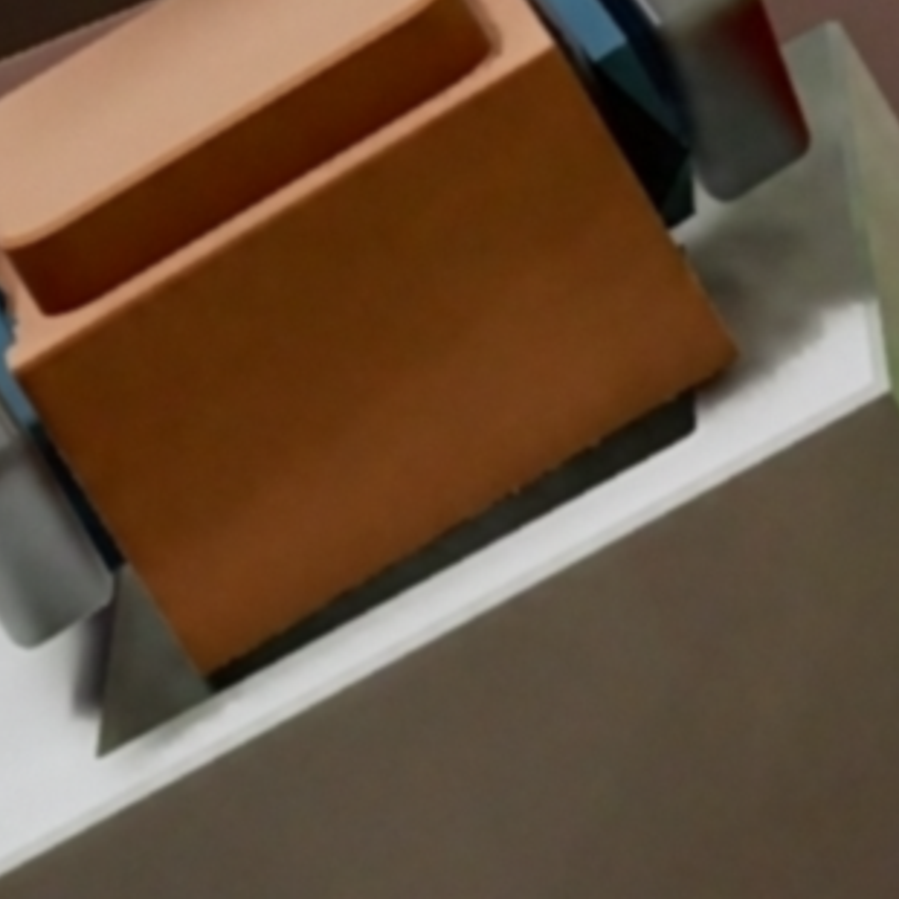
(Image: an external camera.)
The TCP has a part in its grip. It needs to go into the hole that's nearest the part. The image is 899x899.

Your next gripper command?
Swing the part's rear end 4 degrees further from the camera, pivoting on its leading end. Twist it 8 degrees clockwise, as seen from its rear end. Shift the part 3.0 mm to the left. Then guide it straight in.
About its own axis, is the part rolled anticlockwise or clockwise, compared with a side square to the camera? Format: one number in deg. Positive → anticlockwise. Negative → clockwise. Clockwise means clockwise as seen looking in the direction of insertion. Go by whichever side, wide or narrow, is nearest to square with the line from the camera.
-1
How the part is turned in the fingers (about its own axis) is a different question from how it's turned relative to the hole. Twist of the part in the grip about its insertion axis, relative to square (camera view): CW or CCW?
CW
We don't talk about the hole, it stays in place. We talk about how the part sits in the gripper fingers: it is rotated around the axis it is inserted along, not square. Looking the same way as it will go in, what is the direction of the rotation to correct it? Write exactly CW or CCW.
CCW
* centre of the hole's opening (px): (397, 494)
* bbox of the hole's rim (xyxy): [94, 241, 696, 761]
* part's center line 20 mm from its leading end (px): (234, 116)
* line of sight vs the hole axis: 75 degrees
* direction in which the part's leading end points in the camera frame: [0.52, 0.82, 0.26]
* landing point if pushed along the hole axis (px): (447, 465)
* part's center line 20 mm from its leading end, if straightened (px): (231, 111)
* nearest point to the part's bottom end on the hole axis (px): (377, 461)
